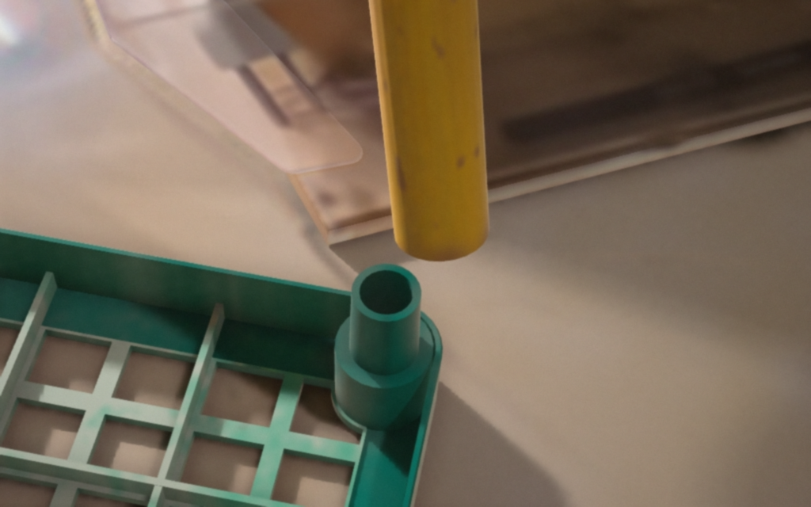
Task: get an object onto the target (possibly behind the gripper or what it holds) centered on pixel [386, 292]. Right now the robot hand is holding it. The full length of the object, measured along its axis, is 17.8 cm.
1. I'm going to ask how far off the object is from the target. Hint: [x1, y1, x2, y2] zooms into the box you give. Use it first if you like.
[240, 0, 720, 480]
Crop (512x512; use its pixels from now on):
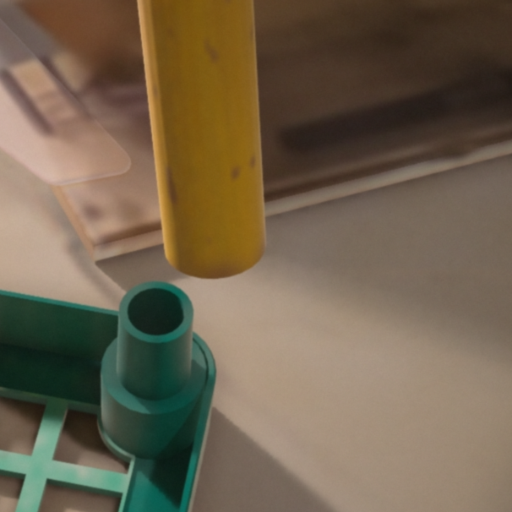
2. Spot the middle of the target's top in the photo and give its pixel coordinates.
(156, 311)
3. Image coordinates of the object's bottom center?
(215, 246)
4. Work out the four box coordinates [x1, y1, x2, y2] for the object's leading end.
[164, 215, 266, 279]
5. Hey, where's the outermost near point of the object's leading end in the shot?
(212, 279)
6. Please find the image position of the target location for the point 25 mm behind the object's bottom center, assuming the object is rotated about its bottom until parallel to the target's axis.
(222, 161)
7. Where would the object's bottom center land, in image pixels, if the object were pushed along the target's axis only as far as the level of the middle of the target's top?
(207, 324)
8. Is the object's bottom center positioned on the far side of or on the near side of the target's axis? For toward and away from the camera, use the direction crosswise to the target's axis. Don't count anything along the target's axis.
Near side
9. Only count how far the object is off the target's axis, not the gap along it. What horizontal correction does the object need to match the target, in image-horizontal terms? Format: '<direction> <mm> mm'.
left 10.9 mm
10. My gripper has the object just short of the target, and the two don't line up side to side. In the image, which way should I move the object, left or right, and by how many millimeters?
Left, 10.9 mm
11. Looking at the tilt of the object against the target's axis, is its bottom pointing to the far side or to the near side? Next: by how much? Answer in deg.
14° to the near side
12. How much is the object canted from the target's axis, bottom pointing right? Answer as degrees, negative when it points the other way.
+7
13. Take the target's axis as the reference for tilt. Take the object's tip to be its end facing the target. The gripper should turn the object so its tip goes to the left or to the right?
So the tip goes to the left.
